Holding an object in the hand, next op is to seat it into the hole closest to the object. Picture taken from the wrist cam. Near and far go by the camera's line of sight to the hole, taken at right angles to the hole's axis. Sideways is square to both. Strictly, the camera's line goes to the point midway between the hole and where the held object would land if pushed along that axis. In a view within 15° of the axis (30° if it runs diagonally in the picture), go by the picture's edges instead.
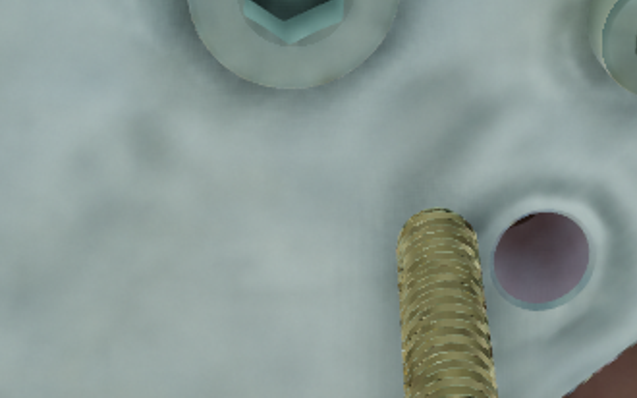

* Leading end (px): x=436, y=235
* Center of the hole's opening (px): x=542, y=260
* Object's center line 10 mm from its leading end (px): x=444, y=323
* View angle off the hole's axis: 29°
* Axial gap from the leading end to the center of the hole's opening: 9.2 mm
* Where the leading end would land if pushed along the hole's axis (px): x=412, y=173
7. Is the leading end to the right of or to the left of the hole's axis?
Left
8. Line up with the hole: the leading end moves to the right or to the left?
Right
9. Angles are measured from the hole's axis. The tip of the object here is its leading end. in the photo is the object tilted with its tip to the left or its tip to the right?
right
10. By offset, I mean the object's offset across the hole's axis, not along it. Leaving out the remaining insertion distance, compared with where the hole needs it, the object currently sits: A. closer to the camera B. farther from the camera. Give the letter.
A
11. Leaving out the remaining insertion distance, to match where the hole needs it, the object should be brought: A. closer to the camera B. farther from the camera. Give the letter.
B
